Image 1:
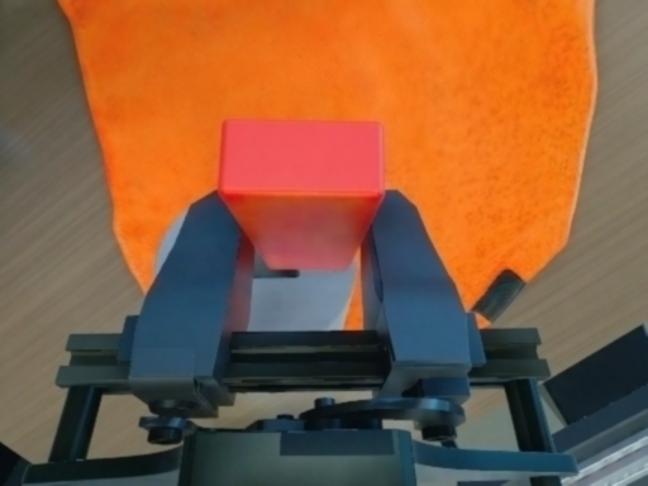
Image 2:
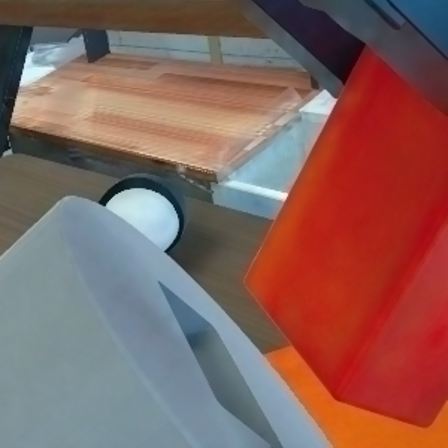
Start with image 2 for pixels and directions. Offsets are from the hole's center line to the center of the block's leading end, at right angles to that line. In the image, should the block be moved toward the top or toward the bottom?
Top
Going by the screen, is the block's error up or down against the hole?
The error is down on the screen.
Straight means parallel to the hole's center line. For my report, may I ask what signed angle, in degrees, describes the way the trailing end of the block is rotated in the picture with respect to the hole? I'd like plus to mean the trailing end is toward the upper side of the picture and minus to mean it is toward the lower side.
+18°
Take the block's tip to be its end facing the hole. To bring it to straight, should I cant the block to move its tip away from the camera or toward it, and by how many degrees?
Tip toward the camera, 13°
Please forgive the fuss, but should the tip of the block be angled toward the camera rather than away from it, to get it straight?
Yes
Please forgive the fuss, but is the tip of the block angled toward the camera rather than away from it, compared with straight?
No
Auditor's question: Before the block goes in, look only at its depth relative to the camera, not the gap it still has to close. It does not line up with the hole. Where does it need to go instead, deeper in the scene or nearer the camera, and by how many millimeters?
Deeper in the scene, 20.2 mm
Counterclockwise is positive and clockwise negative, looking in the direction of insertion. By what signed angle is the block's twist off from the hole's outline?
-3°
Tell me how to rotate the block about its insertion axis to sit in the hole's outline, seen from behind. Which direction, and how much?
Counterclockwise, 3 degrees
